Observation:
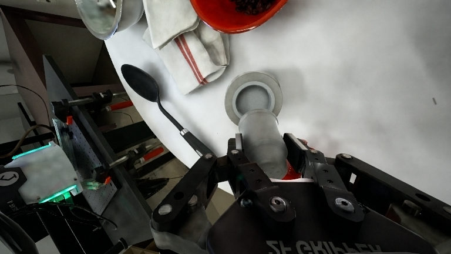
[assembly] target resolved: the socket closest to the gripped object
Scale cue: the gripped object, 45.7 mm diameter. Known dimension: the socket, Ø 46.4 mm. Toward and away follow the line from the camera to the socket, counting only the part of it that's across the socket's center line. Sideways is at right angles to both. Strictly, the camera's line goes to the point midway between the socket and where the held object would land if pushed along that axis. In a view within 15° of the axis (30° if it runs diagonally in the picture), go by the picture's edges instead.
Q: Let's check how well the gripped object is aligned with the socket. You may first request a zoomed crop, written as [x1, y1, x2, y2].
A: [180, 60, 320, 200]
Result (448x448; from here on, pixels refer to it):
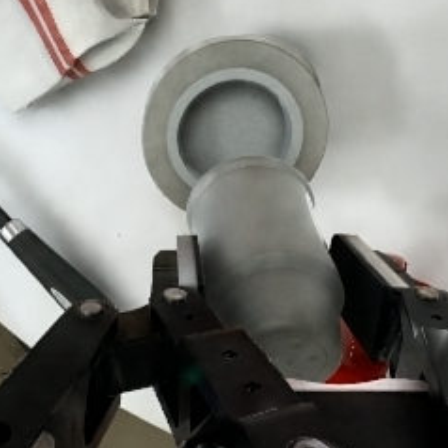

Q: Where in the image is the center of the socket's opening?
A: [234, 137]

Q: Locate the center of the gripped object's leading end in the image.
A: [248, 209]

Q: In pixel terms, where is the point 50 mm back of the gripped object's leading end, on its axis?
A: [272, 304]

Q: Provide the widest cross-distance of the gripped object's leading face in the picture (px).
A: 127 px

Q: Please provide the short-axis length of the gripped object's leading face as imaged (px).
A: 103 px

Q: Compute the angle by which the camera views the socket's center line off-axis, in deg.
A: 15.8°

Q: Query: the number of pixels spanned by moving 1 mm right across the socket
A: 2.5

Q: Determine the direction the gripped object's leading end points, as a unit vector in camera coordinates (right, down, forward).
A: [0.04, -0.55, 0.83]

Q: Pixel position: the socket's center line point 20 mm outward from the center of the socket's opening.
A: [241, 150]

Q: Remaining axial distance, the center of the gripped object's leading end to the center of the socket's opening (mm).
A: Can't tell exactly at this size: about 16 to 38 mm. A closer look would help.

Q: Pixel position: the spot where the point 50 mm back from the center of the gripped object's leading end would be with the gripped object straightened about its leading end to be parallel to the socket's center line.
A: [279, 275]

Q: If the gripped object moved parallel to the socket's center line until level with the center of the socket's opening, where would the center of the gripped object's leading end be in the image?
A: [237, 183]

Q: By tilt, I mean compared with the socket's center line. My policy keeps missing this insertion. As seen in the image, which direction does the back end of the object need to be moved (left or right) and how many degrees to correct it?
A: Right, 6.2 degrees

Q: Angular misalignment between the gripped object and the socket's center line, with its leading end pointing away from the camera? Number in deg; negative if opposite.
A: -9.6

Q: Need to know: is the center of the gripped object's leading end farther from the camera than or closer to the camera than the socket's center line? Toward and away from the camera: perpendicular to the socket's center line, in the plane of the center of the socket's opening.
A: Farther

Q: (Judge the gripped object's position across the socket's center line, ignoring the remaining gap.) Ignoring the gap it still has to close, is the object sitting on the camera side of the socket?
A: No
